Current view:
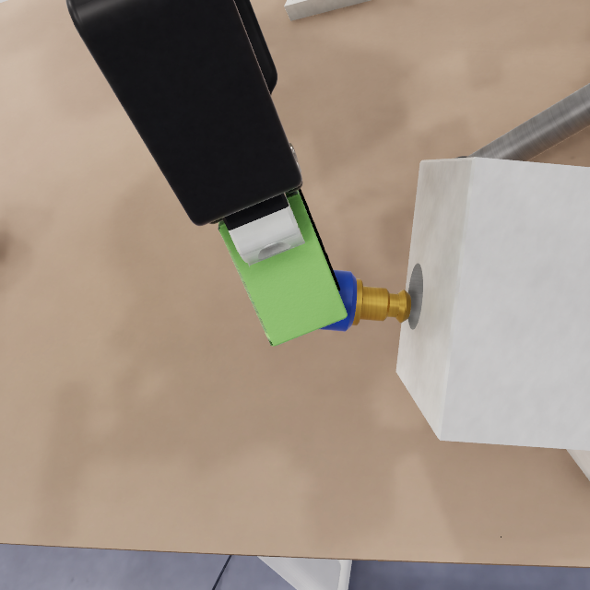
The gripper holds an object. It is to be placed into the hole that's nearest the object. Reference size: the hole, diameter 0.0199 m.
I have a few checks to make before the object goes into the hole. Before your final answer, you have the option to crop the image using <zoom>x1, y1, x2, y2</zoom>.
<zoom>300, 250, 450, 400</zoom>
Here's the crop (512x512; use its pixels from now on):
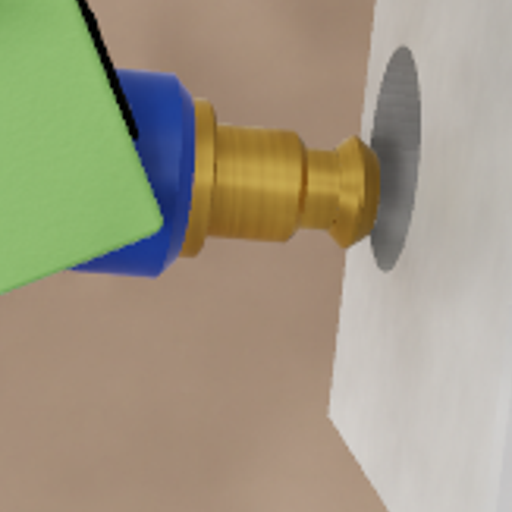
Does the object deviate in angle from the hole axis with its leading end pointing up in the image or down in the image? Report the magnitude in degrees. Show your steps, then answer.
Leading end at (371, 194)
20 mm back along its center line: (145, 174)
If it were straight, that would be at (144, 176)
The difference has a component of 2.7 px up in the image
At about 11.46 px/mm, that's 2.7 / 11.46 = 0.2 mm
Its tail end leans asin(0.2 / 20) = 1° that way, so its leading end points down in the image
Answer: down, 1 degree
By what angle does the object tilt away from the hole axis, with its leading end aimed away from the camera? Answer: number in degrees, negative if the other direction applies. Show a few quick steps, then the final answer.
If it were straight, the object would be seen about 78° from end-on
It's seen about 76° from end-on
Its tail end leans 78 - 76 = 2° towards the camera, so its leading end points away from the camera
Answer: 2
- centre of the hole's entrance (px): (393, 159)
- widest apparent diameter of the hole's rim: 228 px
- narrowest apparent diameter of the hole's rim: 50 px
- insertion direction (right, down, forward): [1.00, 0.08, 0.05]
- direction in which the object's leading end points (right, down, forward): [0.99, 0.09, 0.08]
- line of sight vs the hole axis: 77 degrees
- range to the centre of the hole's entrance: 21.3 cm
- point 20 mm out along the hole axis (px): (166, 141)
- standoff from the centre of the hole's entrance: 1.5 mm
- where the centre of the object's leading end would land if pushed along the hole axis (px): (387, 195)
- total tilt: 2 degrees
